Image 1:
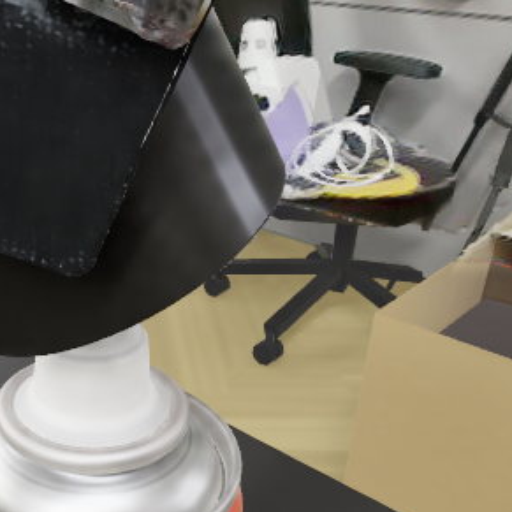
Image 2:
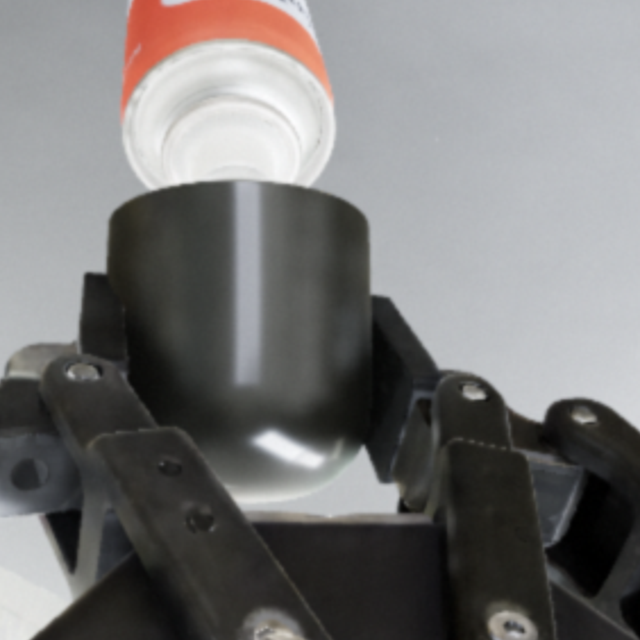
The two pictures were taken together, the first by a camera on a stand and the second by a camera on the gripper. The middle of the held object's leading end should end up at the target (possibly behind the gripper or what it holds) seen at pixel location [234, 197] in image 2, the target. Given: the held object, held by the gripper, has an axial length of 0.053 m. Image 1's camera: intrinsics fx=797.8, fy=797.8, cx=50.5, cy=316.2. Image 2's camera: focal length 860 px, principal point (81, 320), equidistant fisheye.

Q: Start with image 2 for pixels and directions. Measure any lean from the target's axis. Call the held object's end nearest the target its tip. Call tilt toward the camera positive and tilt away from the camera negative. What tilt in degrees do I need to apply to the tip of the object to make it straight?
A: -28°

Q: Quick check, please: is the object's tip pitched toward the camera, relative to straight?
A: Yes

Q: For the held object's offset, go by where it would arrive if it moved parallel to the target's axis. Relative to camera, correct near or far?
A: Far

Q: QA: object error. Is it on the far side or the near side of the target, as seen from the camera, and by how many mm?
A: Near side, 3.8 mm

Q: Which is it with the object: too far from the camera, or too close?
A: Too close to the camera, 3.8 mm.

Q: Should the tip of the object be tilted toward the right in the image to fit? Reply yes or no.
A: no

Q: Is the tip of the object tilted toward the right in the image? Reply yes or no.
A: yes
